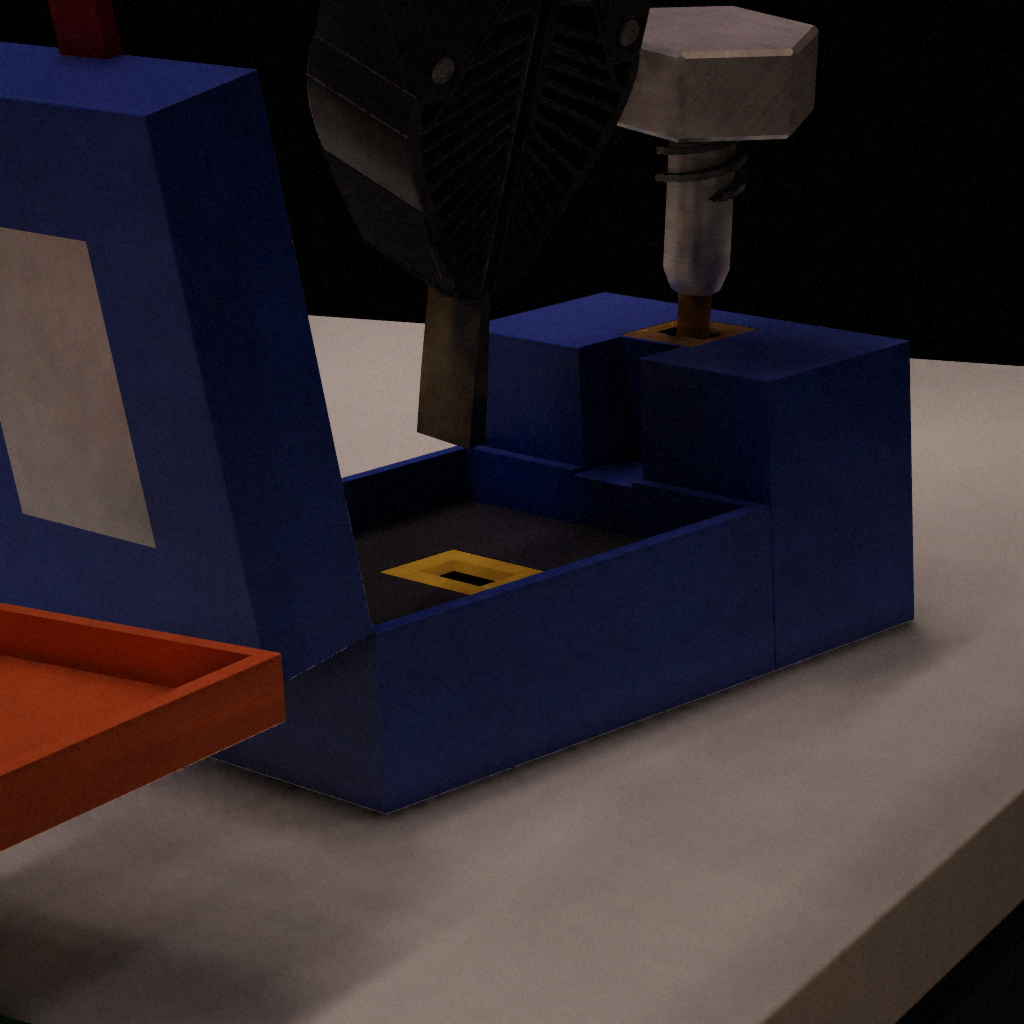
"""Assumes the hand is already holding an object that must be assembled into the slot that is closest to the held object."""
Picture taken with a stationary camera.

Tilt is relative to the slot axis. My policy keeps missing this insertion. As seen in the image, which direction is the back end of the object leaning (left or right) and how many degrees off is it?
Right, 6 degrees
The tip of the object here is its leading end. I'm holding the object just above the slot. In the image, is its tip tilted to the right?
No
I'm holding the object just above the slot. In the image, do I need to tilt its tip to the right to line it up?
Yes
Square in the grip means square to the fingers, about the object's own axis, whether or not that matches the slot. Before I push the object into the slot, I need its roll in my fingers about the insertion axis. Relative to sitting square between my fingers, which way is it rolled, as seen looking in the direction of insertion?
Counterclockwise
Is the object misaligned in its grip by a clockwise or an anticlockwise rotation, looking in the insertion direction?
Anticlockwise
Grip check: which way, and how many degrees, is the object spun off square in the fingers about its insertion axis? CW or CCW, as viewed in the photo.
CCW 9°
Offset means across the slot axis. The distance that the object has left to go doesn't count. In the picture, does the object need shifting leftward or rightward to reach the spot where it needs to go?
It needs shifting rightward.
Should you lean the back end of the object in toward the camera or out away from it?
away
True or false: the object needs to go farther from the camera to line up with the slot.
True
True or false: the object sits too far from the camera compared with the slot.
False
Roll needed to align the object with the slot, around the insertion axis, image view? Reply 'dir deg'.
cw 9
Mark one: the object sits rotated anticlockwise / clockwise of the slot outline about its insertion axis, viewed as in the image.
anticlockwise
